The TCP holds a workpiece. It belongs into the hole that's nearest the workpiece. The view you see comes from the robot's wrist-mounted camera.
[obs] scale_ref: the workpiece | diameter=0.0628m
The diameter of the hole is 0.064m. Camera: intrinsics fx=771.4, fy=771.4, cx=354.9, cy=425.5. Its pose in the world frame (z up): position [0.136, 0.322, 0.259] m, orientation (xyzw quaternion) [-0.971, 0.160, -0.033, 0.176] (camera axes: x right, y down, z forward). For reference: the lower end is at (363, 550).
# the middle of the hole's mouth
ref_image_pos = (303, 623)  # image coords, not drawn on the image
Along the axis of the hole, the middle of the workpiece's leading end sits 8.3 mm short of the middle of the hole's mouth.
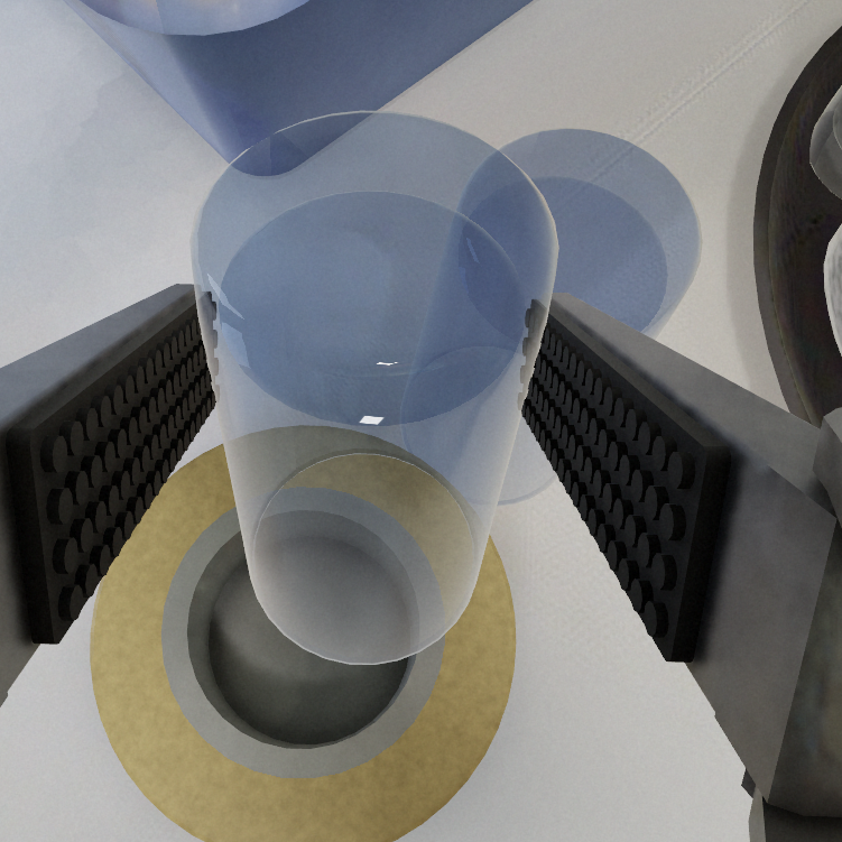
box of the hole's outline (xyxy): [186, 510, 419, 749]
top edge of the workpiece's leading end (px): (362, 451)
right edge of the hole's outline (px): (420, 623)
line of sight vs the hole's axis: 7°
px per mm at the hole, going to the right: 3.6
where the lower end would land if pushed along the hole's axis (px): (363, 556)
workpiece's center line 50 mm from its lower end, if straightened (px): (367, 503)

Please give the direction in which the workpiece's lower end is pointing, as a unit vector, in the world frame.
[-0.06, -0.18, -0.98]

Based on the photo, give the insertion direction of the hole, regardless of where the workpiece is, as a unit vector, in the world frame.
[0.00, 0.00, -1.00]

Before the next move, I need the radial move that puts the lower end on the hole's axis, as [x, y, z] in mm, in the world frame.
[-21.6, -12.2, 0.0]

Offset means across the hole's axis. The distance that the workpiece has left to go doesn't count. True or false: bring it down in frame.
True

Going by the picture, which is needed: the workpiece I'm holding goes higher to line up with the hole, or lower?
lower

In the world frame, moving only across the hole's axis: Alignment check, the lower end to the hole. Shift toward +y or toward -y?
-y

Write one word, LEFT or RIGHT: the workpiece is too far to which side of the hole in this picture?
RIGHT

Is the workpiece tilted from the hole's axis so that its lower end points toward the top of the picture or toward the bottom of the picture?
down
